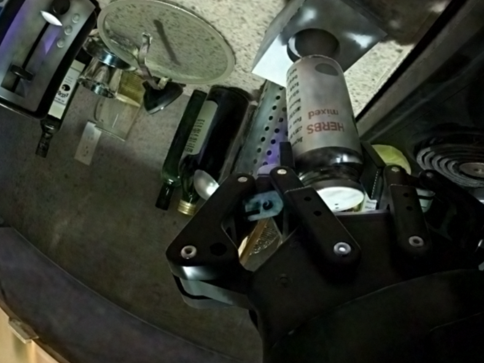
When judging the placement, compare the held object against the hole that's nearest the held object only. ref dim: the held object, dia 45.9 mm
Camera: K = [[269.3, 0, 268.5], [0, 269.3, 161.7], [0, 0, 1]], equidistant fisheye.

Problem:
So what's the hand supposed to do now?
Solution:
Tilt the held object's rear end 5 degrees left, pivoting on its leading end. Then push it straight in.
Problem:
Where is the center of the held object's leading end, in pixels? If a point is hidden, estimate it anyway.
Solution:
(314, 75)
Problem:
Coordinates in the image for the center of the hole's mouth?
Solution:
(313, 50)
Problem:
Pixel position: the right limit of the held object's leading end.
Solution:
(341, 73)
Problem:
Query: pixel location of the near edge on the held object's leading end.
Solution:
(313, 53)
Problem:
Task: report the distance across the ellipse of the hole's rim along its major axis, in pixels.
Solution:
54
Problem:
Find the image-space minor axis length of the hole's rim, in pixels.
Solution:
41
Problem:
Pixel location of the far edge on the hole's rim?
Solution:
(314, 69)
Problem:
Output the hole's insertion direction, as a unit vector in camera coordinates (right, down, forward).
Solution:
[0.09, -0.88, 0.46]
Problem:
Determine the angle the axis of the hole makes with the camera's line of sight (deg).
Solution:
38
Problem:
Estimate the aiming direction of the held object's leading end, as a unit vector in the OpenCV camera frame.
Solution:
[0.00, -0.87, 0.50]
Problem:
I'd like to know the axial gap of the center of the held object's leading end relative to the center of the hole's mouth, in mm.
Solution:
33
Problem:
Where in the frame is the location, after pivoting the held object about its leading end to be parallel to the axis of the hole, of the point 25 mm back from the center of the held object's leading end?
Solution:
(314, 98)
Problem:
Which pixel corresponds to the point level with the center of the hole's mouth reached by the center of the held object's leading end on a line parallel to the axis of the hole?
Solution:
(313, 49)
